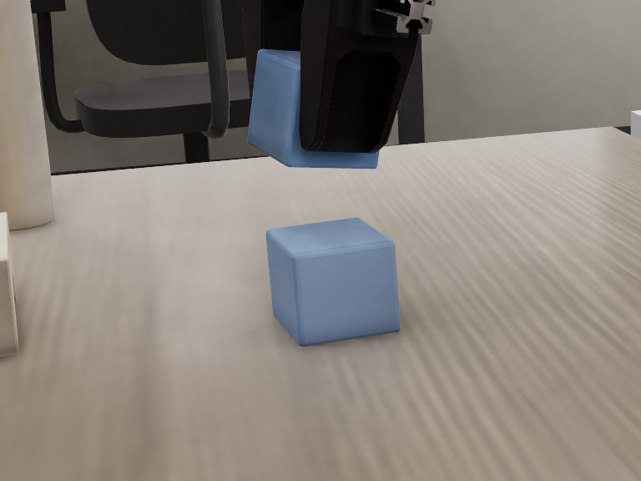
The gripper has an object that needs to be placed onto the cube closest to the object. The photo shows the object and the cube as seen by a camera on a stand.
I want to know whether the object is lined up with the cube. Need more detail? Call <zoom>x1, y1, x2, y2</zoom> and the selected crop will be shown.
<zoom>190, 50, 480, 340</zoom>
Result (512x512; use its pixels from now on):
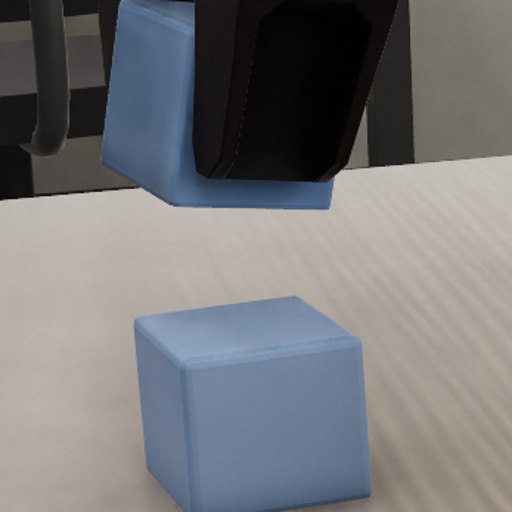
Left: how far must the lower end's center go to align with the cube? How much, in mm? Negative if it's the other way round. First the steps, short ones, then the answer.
Lower end at [213, 186], cube at [243, 324]
Gap along the axis ≈ 19.4 mm
Pushed straight on, it lands at [220, 302]
Its miss has a component of 21.8 px left
Scale that way ≈ 6.23 px/mm
Offset = 21.8 / 6.23 = 3.5 mm
Answer: -3.5
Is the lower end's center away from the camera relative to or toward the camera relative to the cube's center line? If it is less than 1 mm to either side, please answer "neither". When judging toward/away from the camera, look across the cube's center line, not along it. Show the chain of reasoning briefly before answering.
Lower end at [213, 186], cube at [243, 324]
Gap along the axis ≈ 19.4 mm
Pushed straight on, it lands at [220, 302]
Its miss has a component of 24.2 px away from the camera
Scale that way ≈ 1.61 px/mm
Offset = 24.2 / 1.61 = 15.0 mm
Answer: away
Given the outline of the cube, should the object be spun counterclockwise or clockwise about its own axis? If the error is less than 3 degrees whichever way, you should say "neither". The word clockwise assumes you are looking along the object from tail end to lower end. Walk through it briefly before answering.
Across its lower end, its midline runs from [132, 184] to [291, 188]
Matched to the cube, that would run from [128, 180] to [296, 191]
So it's rolled about 9° counterclockwise
Answer: clockwise
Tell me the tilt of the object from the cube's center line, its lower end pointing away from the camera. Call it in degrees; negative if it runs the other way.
+1
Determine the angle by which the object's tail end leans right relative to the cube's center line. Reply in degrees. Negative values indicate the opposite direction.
+11
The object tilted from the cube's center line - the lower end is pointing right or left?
left
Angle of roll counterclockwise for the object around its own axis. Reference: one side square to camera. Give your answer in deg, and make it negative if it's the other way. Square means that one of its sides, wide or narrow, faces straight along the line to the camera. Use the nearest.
+27
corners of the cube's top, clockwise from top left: [130, 314], [300, 292], [363, 335], [180, 361]
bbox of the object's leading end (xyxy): [97, 162, 333, 210]
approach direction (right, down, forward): [0.06, 0.96, 0.27]
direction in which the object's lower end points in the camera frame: [-0.13, 0.95, 0.27]
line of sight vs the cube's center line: 75 degrees
